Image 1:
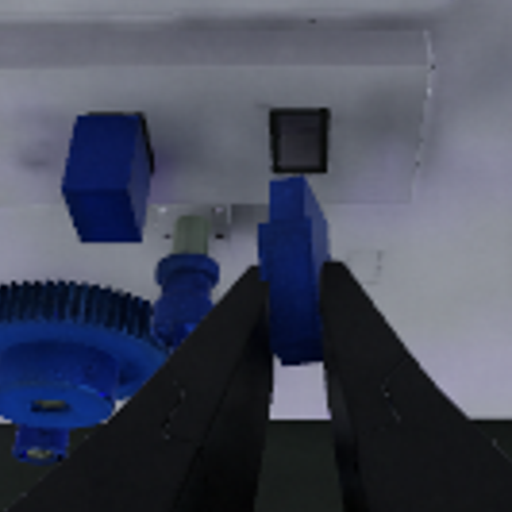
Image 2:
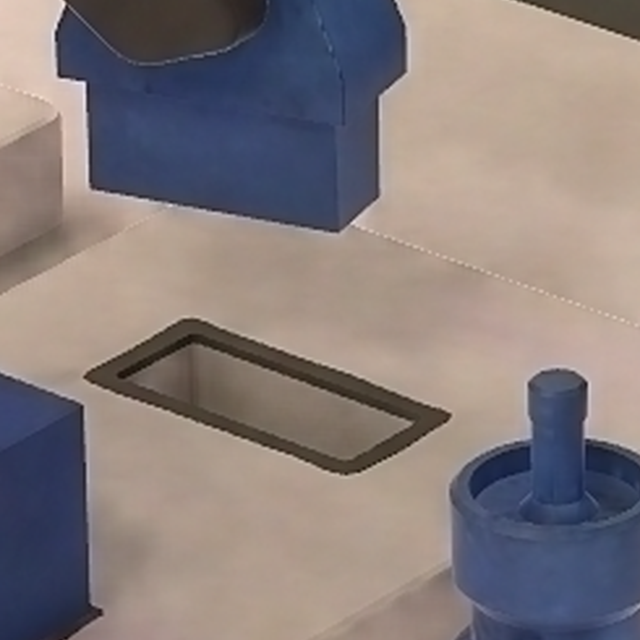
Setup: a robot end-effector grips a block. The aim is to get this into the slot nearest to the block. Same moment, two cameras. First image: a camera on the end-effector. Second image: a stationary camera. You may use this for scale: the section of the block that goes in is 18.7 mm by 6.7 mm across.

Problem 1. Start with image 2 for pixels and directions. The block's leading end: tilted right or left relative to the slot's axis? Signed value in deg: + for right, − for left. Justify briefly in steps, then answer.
Leading end at (234, 193)
10 mm back along its center line: (230, 56)
If it were straight, that would be at (232, 57)
The difference has a component of 1.2 px left
At about 15.02 px/mm, that's 1.2 / 15.02 = 0.1 mm
Its tail end leans asin(0.1 / 10) = 1° that way, so its leading end points right
Final answer: +1
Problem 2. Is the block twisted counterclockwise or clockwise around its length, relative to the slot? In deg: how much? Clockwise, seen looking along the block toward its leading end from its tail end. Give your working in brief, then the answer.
Across its leading end, its midline runs from (110, 170) to (360, 215)
Matched to the slot, that would run from (129, 157) to (341, 228)
So it's rolled about 15° counterclockwise
Final answer: 15° counterclockwise
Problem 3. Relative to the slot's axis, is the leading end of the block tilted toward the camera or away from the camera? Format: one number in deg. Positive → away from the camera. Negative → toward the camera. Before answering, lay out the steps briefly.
Leading end at (234, 193)
10 mm back along its center line: (230, 56)
If it were straight, that would be at (232, 57)
The difference has a component of 0.7 px away from the camera
At about 6.29 px/mm, that's 0.7 / 6.29 = 0.1 mm
Its tail end leans asin(0.1 / 10) = 1° that way, so its leading end points toward the camera
Final answer: -1
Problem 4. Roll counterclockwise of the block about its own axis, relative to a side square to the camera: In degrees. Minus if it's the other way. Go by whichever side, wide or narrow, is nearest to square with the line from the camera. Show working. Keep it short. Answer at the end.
Across its leading end, its midline runs from (110, 170) to (360, 215)
Square to the camera, that would run from (95, 196) to (373, 189)
So it's rolled about 26° clockwise
Final answer: -26
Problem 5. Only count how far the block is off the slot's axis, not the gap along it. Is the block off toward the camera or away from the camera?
away from the camera
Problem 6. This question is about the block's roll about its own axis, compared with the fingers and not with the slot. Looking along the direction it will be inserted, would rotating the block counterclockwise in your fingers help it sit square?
No
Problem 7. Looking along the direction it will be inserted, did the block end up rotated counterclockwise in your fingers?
Yes
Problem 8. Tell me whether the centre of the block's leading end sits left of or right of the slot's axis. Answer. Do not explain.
left
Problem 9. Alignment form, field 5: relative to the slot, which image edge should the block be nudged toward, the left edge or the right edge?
Right edge
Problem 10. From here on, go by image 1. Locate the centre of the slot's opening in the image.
(299, 143)
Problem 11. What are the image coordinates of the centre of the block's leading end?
(300, 203)
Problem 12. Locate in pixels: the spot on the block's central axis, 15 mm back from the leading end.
(300, 284)
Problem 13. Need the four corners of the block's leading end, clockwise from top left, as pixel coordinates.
(269, 180), (304, 175), (329, 225), (296, 229)
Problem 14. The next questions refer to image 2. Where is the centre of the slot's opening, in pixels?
(268, 396)
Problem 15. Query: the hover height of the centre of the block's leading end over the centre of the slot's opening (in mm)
14.3
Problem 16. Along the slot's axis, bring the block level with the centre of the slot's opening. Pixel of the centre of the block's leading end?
(237, 383)
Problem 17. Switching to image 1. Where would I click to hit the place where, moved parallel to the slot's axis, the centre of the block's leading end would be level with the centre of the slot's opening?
(300, 135)
